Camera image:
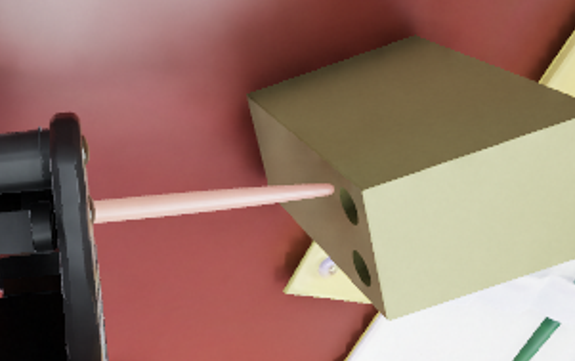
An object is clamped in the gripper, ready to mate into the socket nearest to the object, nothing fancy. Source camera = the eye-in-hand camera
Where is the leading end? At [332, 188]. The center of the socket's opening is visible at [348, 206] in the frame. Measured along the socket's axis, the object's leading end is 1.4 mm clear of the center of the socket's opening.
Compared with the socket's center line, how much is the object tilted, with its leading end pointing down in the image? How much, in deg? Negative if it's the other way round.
14
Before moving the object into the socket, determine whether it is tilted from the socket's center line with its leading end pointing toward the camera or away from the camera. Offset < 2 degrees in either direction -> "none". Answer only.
none
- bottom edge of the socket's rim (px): [356, 225]
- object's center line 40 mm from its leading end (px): [150, 206]
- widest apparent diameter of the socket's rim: 40 px
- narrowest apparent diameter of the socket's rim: 12 px
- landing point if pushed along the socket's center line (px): [338, 186]
